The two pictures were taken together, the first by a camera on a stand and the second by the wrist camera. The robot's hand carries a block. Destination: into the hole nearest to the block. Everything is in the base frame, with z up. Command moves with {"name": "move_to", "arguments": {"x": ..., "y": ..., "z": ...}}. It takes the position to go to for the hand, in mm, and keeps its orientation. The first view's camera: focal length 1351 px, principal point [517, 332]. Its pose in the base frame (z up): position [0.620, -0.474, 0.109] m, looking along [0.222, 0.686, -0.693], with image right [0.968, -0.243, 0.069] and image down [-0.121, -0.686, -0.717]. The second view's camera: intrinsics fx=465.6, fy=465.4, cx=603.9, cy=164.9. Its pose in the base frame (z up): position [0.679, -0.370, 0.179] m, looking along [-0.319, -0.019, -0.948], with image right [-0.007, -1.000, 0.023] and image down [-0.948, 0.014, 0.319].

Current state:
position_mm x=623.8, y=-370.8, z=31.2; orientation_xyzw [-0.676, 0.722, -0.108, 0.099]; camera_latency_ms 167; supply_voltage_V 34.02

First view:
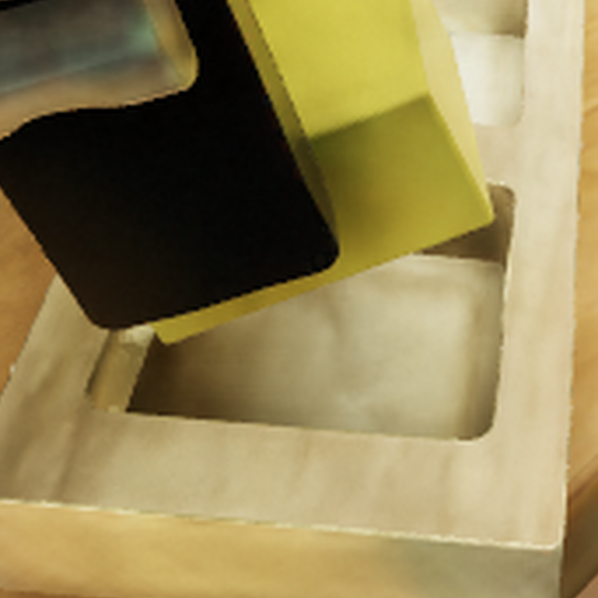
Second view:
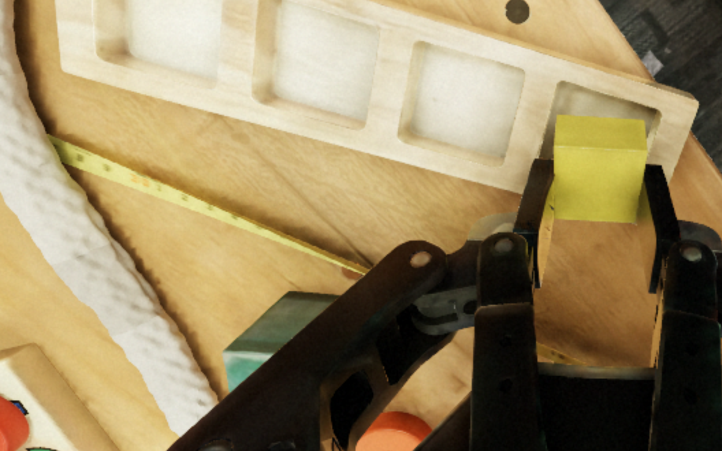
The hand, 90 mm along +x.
{"name": "move_to", "arguments": {"x": 713.8, "y": -370.8, "z": 31.2}}
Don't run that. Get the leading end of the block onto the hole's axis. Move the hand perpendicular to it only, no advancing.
{"name": "move_to", "arguments": {"x": 623.6, "y": -370.3, "z": 31.2}}
